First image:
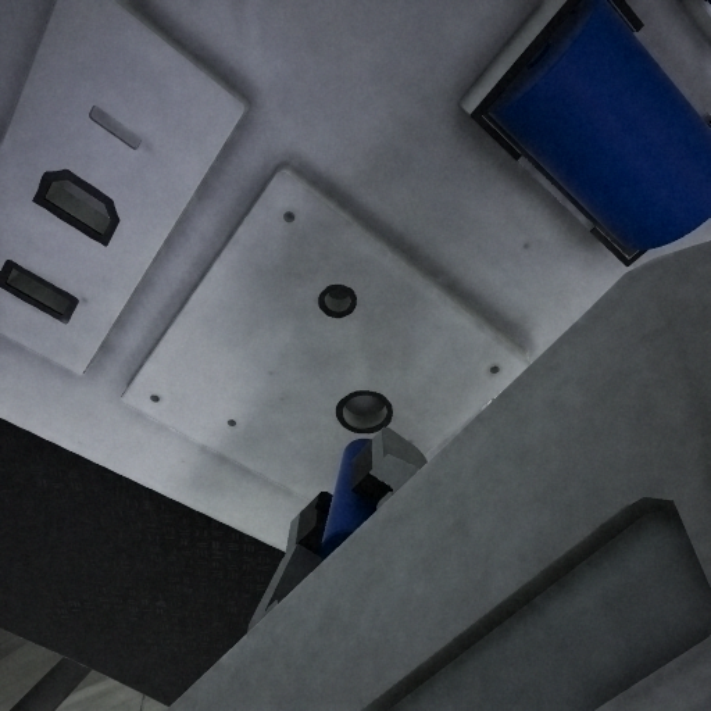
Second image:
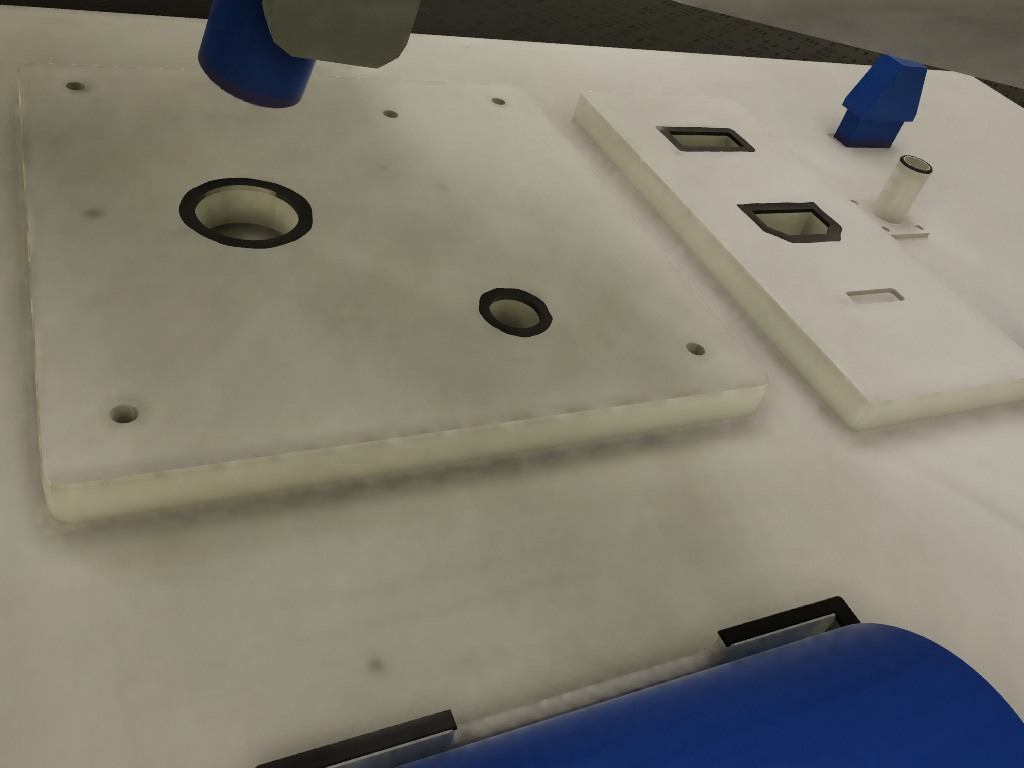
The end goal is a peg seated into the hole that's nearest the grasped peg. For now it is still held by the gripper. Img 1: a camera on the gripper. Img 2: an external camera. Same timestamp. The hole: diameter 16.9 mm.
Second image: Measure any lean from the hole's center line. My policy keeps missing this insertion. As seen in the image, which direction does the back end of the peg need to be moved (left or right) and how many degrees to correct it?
Left, 14 degrees

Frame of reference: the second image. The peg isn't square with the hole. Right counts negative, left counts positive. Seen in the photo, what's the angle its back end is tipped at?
-14°

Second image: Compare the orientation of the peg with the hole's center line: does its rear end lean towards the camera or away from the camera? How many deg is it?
6 degrees towards

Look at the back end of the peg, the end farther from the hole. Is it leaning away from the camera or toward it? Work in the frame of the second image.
Toward it
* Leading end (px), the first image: (365,458)
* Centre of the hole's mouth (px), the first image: (364,412)
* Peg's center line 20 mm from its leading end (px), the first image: (360,491)
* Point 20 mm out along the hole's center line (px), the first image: (365,449)
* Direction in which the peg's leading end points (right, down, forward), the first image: [0.10, -0.33, 0.94]
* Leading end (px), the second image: (250,76)
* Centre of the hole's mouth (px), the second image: (247,211)
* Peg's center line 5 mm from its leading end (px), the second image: (260,48)
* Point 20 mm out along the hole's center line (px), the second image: (251,102)
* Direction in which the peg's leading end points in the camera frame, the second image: [-0.47, 0.63, 0.62]
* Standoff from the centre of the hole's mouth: 24.1 mm
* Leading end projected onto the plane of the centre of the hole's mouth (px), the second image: (246,211)
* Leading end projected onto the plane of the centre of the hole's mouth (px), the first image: (365,413)

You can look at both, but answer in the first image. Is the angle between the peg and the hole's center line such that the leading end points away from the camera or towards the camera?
Away
